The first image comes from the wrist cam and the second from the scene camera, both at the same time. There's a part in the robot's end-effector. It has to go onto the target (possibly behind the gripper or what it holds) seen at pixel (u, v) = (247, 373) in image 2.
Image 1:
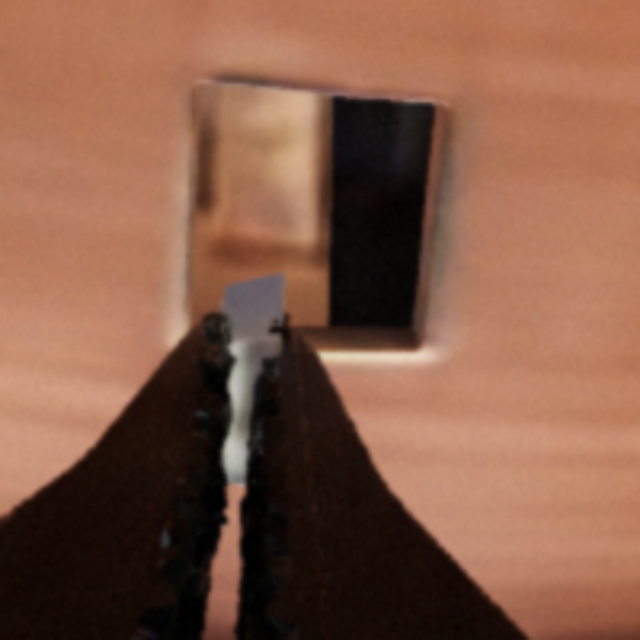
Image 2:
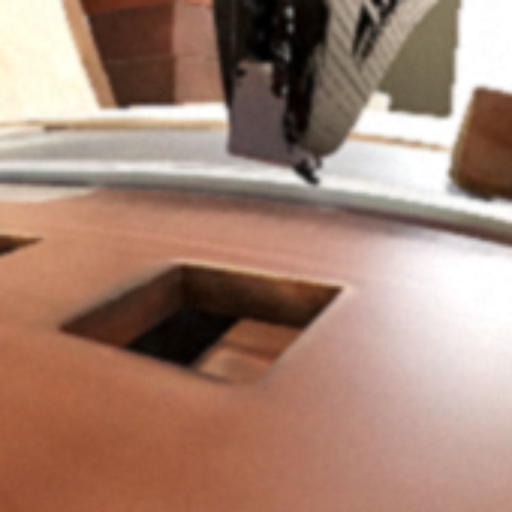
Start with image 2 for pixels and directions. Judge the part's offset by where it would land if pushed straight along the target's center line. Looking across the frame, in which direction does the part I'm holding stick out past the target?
To the right.
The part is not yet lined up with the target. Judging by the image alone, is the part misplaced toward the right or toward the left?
Toward the right
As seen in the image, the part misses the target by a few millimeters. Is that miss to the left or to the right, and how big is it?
To the right, 3.3 mm
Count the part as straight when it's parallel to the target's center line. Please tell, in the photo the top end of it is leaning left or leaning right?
right
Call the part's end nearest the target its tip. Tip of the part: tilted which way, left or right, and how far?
5° to the left
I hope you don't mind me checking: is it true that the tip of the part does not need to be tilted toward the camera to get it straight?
Yes
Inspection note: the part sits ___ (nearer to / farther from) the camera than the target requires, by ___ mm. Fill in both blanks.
Farther from, 6.9 mm
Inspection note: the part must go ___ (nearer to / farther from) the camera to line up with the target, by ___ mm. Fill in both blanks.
Nearer to, 6.9 mm
